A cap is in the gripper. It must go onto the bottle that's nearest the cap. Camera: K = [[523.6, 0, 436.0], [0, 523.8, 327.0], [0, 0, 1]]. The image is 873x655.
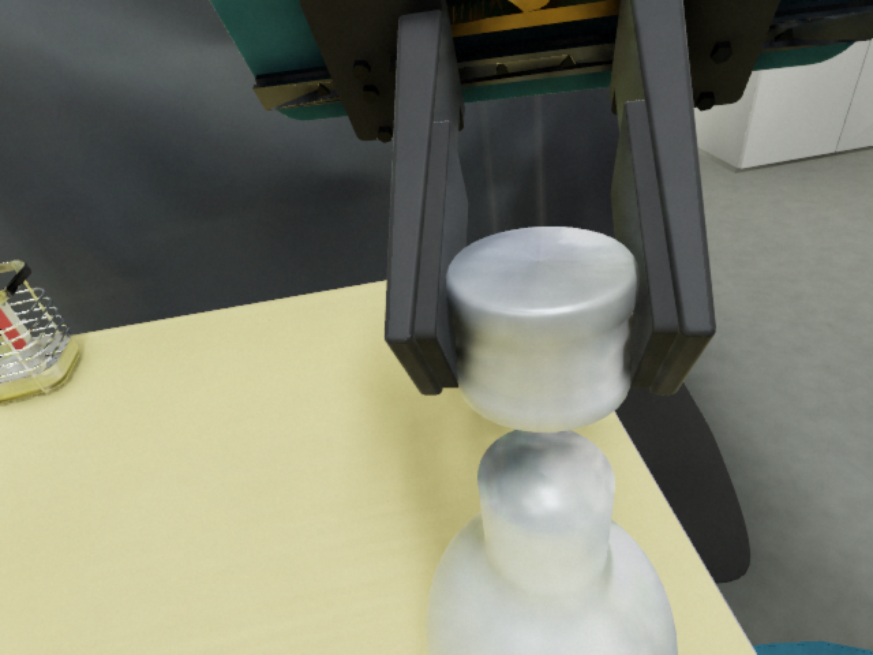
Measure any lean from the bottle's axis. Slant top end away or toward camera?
toward

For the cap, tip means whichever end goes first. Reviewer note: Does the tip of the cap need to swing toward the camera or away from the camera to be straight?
The tip needs to swing 4° away from the camera.

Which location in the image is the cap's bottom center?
(541, 378)

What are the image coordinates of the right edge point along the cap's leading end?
(629, 378)

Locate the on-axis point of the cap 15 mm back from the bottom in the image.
(539, 303)

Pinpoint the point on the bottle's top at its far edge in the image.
(543, 425)

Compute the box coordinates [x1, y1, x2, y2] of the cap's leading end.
[458, 332, 629, 437]

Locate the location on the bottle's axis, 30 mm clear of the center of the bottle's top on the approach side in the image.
(543, 360)

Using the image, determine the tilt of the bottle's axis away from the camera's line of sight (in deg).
38°

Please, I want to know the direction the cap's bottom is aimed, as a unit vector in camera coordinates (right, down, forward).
[0.13, 0.84, 0.53]

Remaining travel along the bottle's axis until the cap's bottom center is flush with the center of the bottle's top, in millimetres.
26 mm

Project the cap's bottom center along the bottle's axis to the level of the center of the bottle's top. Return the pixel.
(542, 474)
